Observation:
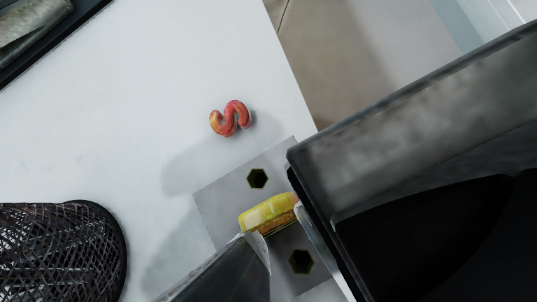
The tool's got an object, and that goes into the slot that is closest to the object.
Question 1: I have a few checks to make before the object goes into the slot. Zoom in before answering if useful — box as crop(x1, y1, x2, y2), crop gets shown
crop(210, 160, 340, 290)
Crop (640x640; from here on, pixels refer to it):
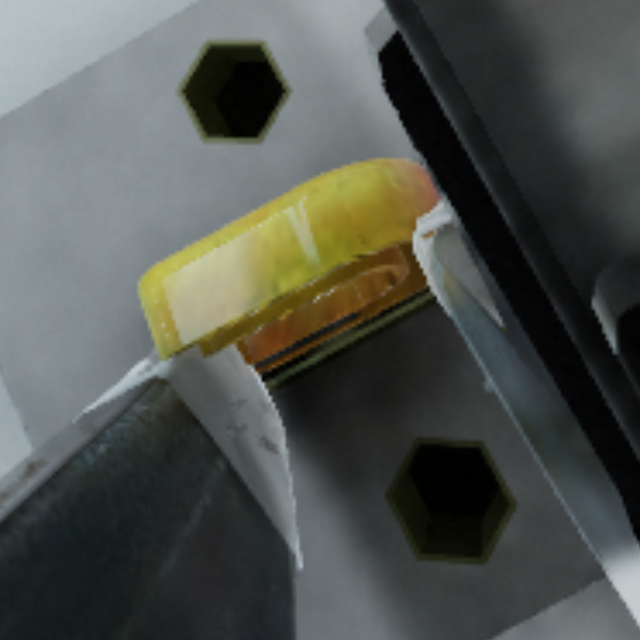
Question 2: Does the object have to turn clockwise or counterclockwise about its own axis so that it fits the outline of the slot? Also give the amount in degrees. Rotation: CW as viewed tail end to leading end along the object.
2 deg counterclockwise
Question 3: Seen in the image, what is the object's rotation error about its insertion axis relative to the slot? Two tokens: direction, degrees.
clockwise 2
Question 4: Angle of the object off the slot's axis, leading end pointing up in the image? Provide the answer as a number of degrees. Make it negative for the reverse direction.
-11
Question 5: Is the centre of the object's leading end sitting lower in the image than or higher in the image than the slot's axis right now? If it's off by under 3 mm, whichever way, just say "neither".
neither
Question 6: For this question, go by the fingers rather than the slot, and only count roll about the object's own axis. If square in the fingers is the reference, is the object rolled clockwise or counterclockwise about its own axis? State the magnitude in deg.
0 deg
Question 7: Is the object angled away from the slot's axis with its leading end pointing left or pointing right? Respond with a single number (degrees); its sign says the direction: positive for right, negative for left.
10
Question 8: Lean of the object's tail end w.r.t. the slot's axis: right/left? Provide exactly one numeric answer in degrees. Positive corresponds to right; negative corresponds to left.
-10
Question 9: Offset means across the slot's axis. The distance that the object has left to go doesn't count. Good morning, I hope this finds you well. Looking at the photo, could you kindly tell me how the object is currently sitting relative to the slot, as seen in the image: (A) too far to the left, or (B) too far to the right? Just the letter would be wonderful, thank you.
B
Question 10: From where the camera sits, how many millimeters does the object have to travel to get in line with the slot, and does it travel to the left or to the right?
1.6 mm, to the left
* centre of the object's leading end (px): (351, 282)
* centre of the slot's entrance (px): (336, 284)
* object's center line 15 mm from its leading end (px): (295, 257)
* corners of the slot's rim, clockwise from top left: (184, 305), (436, 161), (494, 262), (234, 409)
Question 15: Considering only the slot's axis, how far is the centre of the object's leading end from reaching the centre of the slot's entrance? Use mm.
Hard to tell from nearly end-on: probably 0 to 11 mm. A side view would settle it.
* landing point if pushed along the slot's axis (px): (353, 281)
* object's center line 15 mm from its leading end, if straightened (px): (326, 296)
